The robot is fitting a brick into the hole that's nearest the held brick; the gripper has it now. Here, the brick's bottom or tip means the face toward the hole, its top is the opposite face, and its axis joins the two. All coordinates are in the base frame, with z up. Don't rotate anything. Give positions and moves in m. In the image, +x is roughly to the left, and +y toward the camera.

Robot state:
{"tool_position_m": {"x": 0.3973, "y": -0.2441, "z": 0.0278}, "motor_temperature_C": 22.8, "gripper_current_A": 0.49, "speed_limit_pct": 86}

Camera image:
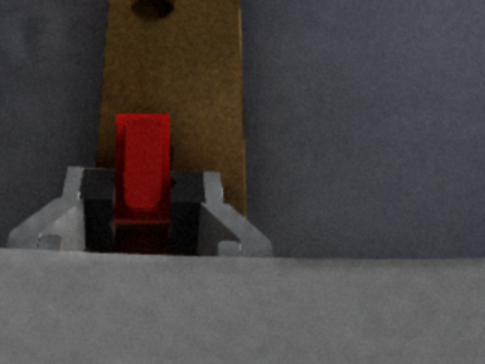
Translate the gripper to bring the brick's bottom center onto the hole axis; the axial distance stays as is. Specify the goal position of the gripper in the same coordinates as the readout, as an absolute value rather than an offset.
{"x": 0.3972, "y": -0.2445, "z": 0.0278}
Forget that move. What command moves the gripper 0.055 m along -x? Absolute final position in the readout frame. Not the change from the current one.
{"x": 0.3423, "y": -0.2441, "z": 0.0278}
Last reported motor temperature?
22.8 C
